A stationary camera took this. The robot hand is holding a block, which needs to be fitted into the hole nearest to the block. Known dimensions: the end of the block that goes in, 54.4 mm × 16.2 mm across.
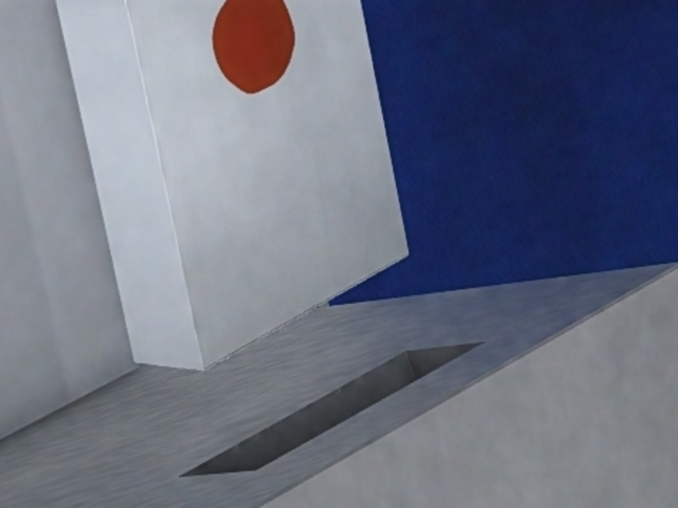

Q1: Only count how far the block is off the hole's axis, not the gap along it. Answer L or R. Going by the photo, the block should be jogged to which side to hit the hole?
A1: R
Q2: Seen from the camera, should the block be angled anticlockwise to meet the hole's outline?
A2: No
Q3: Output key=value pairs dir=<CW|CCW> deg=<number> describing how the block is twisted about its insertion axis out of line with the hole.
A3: dir=CCW deg=2
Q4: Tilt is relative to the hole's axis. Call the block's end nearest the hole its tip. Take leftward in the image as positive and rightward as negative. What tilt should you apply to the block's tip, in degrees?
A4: -7°
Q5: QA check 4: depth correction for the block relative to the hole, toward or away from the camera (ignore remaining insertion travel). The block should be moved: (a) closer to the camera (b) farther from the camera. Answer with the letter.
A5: a
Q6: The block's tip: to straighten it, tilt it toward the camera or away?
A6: Toward, by 8°.
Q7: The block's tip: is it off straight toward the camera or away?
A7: Away, by 8°.
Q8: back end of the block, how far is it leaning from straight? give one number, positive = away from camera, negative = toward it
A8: -8°
